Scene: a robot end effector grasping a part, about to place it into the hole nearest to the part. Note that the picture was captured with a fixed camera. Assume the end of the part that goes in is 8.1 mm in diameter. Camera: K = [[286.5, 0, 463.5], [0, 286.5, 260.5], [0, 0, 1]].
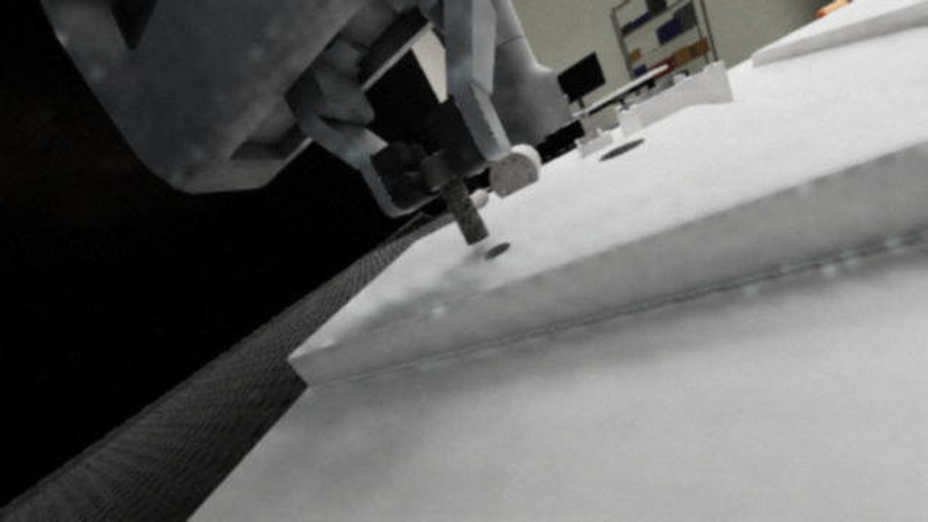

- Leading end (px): (478,240)
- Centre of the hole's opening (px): (495,251)
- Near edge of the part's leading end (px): (479,241)
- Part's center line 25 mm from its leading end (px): (442,167)
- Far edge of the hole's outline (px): (492,247)
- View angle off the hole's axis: 73°
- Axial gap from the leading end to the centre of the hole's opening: 2.4 mm
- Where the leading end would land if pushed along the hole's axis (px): (482,246)
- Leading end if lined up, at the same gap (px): (491,244)

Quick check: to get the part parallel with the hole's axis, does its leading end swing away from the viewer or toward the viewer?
Away

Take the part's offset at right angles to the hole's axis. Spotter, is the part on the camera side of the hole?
No

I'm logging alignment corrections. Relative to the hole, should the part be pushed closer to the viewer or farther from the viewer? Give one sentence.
It should be pushed closer to the viewer.

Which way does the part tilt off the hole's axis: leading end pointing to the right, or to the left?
Left

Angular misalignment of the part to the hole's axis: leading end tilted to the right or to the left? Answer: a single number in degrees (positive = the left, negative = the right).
2

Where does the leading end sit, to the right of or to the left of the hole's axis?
Left

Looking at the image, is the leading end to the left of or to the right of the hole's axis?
Left
